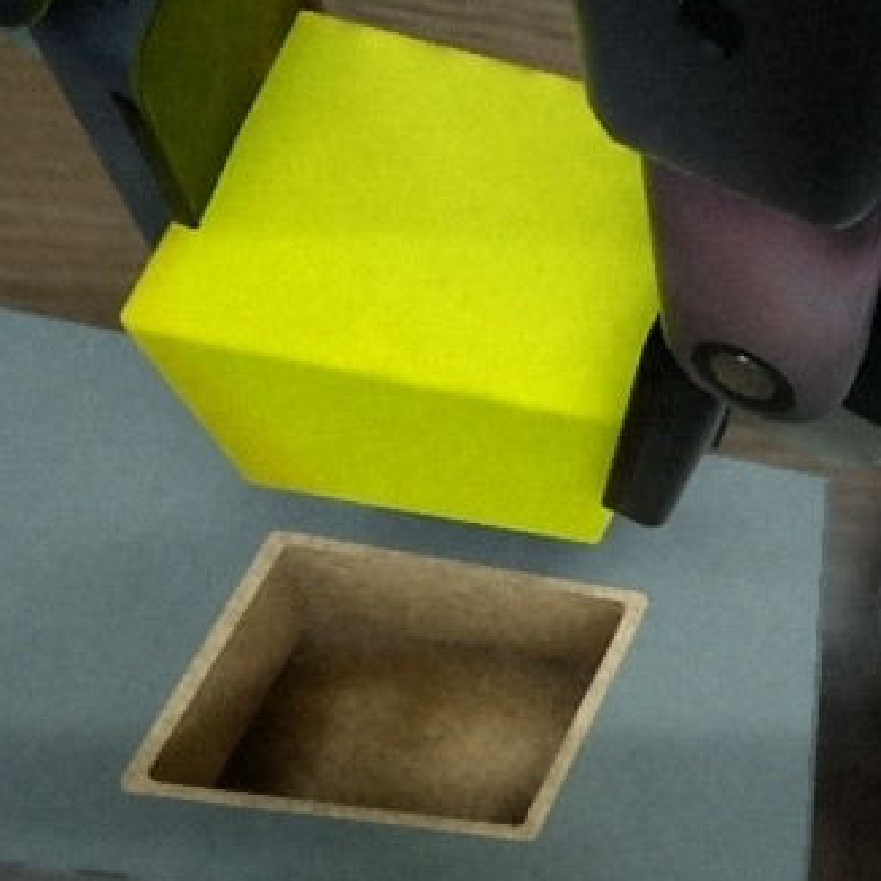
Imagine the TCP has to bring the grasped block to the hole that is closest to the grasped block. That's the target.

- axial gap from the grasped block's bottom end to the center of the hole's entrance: 21 mm
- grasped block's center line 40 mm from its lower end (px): (467, 223)
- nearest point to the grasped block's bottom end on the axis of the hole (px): (394, 619)
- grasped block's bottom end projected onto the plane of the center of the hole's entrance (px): (479, 499)
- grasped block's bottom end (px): (483, 407)
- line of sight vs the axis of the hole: 20 degrees
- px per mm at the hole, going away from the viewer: 7.6
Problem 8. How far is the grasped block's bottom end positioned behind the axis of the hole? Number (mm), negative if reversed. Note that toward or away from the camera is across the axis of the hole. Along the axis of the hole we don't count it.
26
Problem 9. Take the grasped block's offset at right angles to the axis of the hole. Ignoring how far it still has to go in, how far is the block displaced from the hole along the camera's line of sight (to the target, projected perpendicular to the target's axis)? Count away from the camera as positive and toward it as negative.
+26 mm
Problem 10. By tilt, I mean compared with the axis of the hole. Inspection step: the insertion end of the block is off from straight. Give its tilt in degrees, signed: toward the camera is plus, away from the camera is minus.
-13°
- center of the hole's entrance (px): (403, 685)
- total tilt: 13 degrees
